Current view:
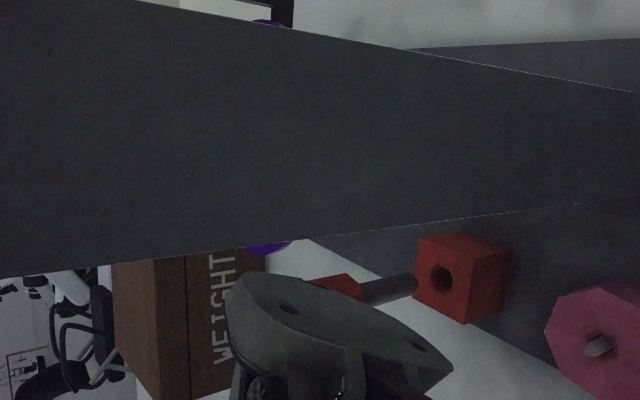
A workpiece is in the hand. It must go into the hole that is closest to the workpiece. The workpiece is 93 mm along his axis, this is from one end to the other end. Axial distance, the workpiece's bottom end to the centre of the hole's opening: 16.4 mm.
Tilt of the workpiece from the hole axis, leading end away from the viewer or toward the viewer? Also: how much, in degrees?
12.8° away
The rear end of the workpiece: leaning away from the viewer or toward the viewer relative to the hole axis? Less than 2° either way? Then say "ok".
Toward
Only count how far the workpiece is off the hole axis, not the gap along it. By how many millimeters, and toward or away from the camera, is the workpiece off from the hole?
2 mm away from the camera.
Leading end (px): x=412, y=282
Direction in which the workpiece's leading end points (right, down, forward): [0.67, -0.01, 0.74]
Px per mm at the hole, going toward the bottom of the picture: 2.2
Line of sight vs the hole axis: 41.6°
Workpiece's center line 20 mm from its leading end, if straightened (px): x=379, y=290
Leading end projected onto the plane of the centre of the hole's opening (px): x=436, y=277
